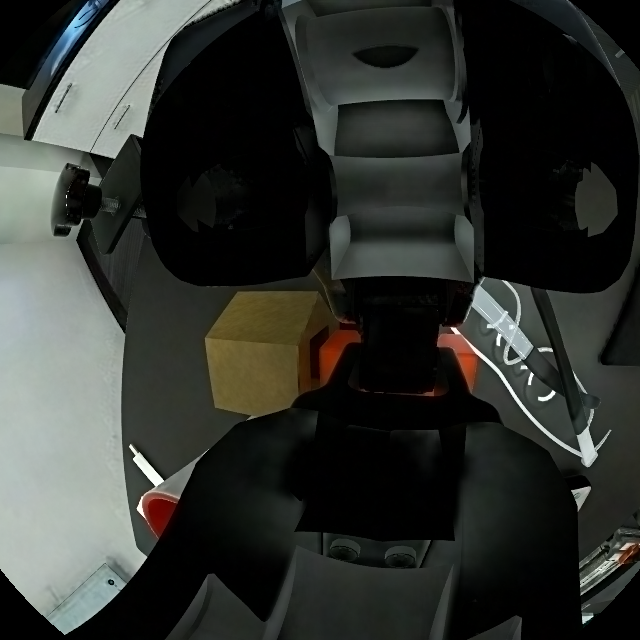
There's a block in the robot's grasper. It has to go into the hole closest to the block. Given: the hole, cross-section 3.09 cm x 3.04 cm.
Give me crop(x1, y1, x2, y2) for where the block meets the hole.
crop(240, 240, 510, 510)
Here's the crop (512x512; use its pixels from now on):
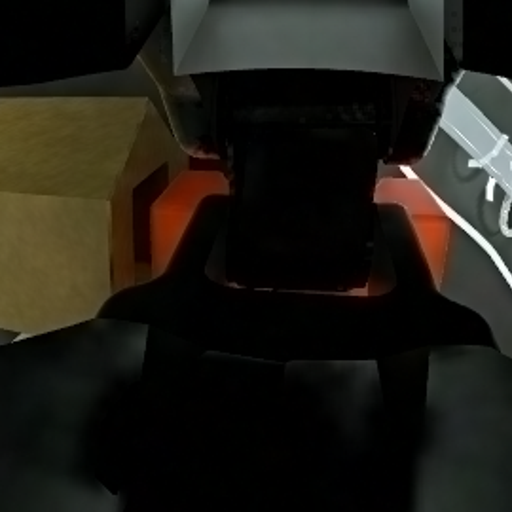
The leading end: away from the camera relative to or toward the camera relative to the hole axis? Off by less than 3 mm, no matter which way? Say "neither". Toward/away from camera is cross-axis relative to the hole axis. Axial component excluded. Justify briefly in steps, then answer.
Leading end at [167, 244], hole at [153, 232]
Gap along the axis ≈ 5.1 mm
Pushed straight in, it lands at [147, 242]
Its miss has a component of 5.0 px toward the camera
Scale that way ≈ 1.11 px/mm
Offset = 5.0 / 1.11 = 4.5 mm
=> toward
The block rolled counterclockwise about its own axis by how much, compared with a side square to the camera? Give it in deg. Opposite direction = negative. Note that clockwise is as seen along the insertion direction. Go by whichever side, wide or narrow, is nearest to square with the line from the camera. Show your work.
Across its leading end, its midline runs from [166, 184] to [168, 298]
Square to the camera, that would run from [172, 182] to [162, 305]
So it's rolled about 23° counterclockwise
=> +23
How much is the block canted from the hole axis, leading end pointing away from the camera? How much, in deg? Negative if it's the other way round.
0
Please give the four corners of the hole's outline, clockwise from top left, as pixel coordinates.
[131, 189], [168, 159], [169, 264], [135, 315]
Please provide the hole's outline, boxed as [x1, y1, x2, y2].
[131, 159, 169, 315]
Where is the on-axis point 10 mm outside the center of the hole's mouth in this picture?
[192, 235]
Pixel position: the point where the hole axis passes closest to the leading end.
[173, 233]
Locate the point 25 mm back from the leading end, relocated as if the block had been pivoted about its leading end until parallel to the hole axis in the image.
[273, 251]
